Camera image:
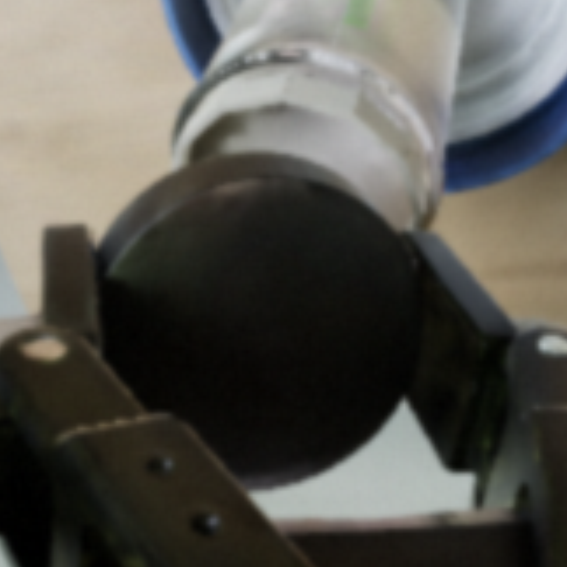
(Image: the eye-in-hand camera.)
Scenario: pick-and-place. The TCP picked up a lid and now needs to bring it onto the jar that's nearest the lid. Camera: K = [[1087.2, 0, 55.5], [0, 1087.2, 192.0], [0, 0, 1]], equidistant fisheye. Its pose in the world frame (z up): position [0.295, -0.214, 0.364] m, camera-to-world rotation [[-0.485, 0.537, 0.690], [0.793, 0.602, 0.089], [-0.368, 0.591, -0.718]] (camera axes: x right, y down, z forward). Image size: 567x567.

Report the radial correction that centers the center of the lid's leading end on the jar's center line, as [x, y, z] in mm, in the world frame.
[-1.8, 0.7, 0.0]
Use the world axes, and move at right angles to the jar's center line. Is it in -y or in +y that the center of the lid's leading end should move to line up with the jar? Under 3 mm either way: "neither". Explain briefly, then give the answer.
Move right ≈ 1.4 mm, along [-0.41, 0.91, 0.00]
Move away from the camera ≈ -1.4 mm, along [0.91, 0.41, 0.00]
y: 1.4 × 0.91 + -1.4 × 0.41 = 0.7 mm
Answer: neither
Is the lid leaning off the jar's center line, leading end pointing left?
yes
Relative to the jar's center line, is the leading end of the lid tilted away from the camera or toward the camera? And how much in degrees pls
away, 26 deg
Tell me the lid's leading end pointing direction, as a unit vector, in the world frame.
[0.51, -0.12, -0.85]
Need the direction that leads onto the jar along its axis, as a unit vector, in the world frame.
[0.00, 0.00, -1.00]
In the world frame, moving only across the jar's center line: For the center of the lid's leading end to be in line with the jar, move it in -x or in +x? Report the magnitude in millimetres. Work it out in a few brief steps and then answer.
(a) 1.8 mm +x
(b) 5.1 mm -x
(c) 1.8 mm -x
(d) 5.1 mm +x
Move right ≈ 1.4 mm, along [-0.41, 0.91, 0.00]
Move away from the camera ≈ -1.4 mm, along [0.91, 0.41, 0.00]
x: 1.4 × -0.41 + -1.4 × 0.91 = -1.8 mm
Answer: c
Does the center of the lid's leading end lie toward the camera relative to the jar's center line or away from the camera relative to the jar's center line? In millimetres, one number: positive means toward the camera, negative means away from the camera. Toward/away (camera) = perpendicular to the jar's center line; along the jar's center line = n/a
-1.4
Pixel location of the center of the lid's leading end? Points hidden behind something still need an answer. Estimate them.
(245, 311)
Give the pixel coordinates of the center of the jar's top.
(291, 207)
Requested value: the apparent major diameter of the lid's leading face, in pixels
330 px
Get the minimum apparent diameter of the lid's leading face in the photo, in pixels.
295 px
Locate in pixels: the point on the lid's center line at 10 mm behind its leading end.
(258, 340)
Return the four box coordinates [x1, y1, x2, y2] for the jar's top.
[166, 96, 420, 305]
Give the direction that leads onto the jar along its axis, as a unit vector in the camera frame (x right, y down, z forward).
[0.37, -0.59, 0.72]
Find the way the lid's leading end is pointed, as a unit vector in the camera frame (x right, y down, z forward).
[-0.03, -0.31, 0.95]
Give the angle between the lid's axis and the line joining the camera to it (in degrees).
27 deg
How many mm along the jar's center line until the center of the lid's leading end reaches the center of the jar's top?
25.1 mm
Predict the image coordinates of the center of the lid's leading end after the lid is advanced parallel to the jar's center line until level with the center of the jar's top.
(281, 210)
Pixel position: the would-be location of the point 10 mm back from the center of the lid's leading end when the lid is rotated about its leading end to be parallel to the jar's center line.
(228, 357)
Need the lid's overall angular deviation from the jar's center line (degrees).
32 deg
